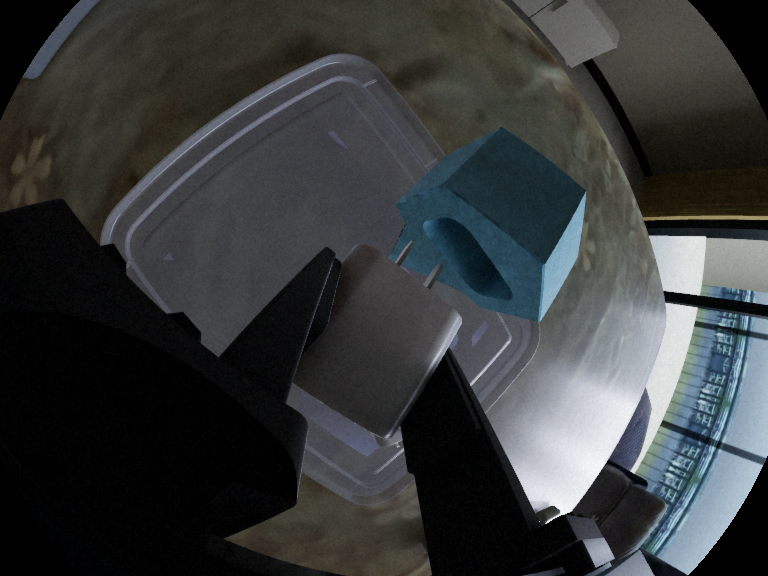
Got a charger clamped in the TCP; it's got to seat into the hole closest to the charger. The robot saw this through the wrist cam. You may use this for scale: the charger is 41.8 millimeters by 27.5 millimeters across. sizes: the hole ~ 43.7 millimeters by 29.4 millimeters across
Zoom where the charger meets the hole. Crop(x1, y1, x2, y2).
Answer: crop(260, 20, 650, 410)
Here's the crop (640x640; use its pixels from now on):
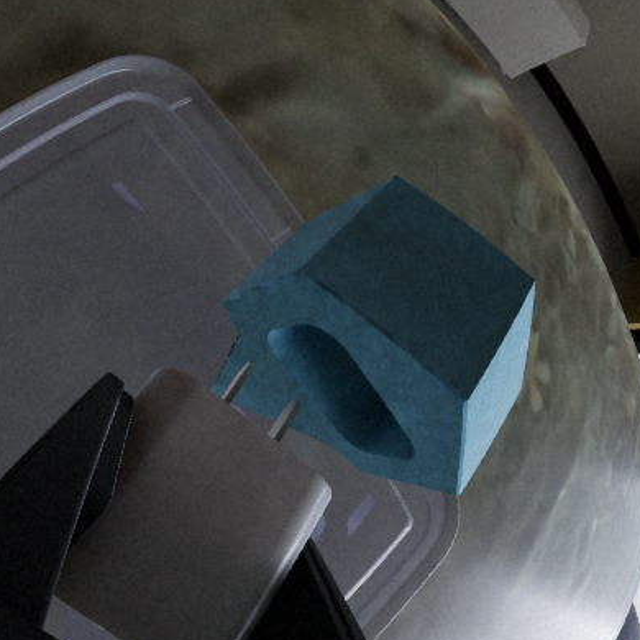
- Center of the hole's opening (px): [340, 396]
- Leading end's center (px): [273, 382]
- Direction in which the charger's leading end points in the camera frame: [0.54, -0.79, 0.30]
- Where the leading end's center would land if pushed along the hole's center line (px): [309, 343]

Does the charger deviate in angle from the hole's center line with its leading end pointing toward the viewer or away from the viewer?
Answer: Away

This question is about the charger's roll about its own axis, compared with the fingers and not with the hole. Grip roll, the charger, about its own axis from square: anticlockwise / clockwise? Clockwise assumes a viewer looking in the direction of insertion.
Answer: Anticlockwise

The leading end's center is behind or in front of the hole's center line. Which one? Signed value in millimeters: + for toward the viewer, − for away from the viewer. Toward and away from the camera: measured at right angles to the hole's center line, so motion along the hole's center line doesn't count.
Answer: 10.5

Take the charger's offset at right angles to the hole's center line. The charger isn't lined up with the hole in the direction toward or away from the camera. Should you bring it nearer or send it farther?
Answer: Farther

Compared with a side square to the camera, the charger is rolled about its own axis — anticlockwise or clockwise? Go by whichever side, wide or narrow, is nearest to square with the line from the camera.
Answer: Clockwise

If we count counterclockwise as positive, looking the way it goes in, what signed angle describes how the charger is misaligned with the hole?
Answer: 13°

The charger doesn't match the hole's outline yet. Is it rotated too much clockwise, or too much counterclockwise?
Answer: It's rotated too much counterclockwise.
